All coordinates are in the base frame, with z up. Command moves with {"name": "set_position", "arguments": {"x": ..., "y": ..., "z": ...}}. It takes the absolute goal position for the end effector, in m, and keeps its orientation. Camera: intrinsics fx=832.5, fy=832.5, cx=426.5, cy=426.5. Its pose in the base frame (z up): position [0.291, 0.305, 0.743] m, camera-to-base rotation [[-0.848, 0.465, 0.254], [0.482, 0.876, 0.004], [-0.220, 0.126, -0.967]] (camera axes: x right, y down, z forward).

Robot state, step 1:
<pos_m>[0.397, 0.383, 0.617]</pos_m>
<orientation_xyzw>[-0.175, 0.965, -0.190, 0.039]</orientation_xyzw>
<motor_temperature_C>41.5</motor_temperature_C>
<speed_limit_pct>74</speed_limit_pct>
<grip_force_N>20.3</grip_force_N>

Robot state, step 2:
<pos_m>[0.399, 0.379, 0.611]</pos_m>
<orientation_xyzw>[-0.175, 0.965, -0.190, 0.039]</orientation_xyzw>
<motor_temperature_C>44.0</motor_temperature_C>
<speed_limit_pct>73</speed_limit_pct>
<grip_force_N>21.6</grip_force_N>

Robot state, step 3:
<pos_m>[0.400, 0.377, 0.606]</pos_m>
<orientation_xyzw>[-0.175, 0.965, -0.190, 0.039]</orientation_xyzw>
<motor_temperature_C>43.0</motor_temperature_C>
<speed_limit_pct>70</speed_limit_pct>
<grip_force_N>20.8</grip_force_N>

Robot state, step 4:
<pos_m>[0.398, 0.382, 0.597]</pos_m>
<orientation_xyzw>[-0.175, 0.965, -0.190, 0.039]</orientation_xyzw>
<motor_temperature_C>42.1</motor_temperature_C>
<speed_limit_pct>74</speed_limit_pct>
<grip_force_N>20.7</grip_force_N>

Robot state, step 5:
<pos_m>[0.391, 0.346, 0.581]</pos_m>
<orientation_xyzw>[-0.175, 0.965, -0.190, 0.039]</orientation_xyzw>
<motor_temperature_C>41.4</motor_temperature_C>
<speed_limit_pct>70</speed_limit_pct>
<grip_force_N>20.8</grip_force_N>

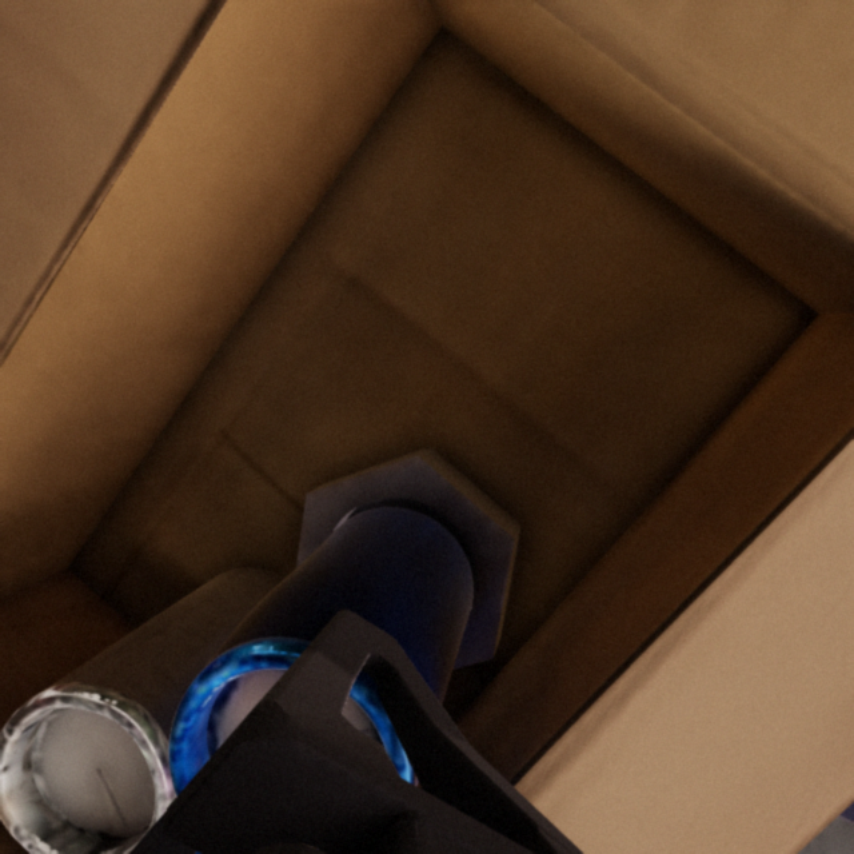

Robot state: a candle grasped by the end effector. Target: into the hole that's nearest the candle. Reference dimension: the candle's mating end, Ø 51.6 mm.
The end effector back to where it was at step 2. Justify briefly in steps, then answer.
Now at [0.391, 0.346, 0.581]
Move by [0.008, 0.033, 0.030]
x: 0.391 + 0.008 = 0.399
y: 0.346 + 0.033 = 0.379
z: 0.581 + 0.030 = 0.611
Final answer: {"name": "set_position", "arguments": {"x": 0.399, "y": 0.379, "z": 0.611}}

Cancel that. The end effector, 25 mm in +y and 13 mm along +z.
{"name": "set_position", "arguments": {"x": 0.391, "y": 0.371, "z": 0.594}}

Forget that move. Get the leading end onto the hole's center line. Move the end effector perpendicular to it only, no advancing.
{"name": "set_position", "arguments": {"x": 0.392, "y": 0.346, "z": 0.581}}
